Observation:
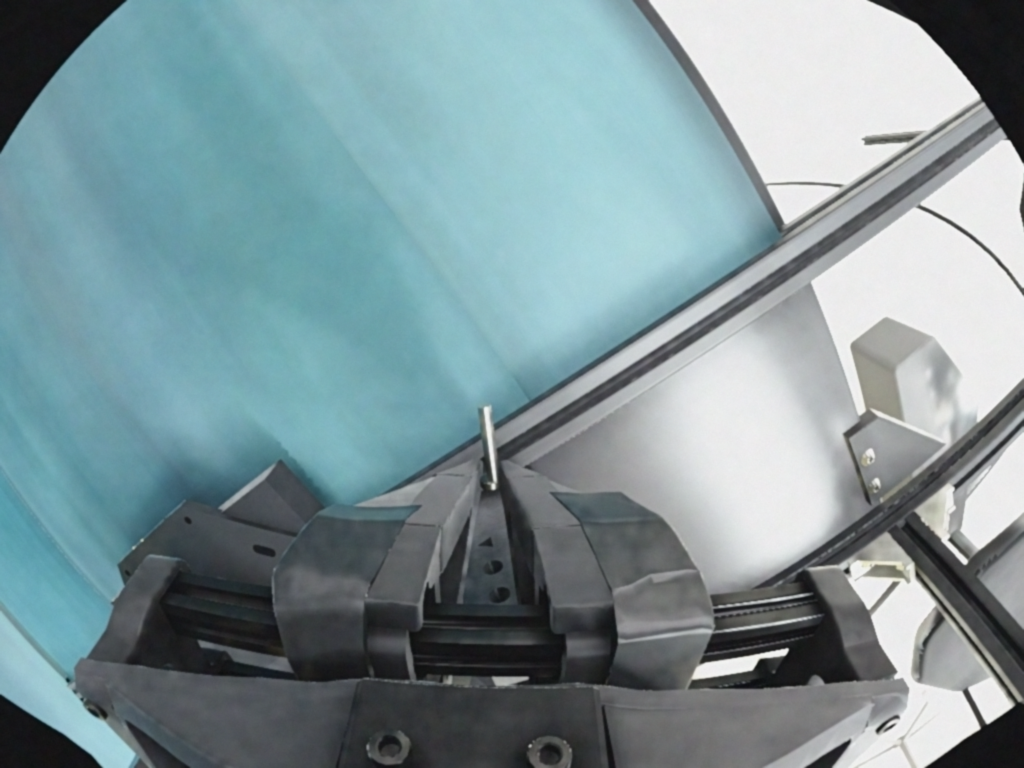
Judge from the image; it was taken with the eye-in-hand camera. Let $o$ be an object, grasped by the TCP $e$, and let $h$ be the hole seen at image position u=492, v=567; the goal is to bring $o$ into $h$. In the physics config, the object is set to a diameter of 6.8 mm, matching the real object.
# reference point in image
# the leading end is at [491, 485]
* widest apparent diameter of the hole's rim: 21 px
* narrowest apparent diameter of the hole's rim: 13 px
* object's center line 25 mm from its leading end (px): [481, 414]
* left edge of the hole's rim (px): [482, 570]
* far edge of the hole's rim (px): [490, 561]
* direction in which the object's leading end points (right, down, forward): [0.10, 0.94, 0.33]
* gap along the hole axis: 31 mm
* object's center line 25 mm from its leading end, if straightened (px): [469, 417]
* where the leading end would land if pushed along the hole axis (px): [513, 555]

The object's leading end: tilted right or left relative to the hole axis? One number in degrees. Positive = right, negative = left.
-8.2

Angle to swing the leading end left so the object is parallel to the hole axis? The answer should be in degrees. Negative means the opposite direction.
-8.2

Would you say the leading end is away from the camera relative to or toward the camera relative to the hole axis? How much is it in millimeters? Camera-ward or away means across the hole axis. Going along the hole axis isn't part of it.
away, 2 mm

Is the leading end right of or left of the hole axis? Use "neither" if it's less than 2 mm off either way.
right

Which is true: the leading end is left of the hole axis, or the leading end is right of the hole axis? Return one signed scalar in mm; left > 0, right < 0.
-8
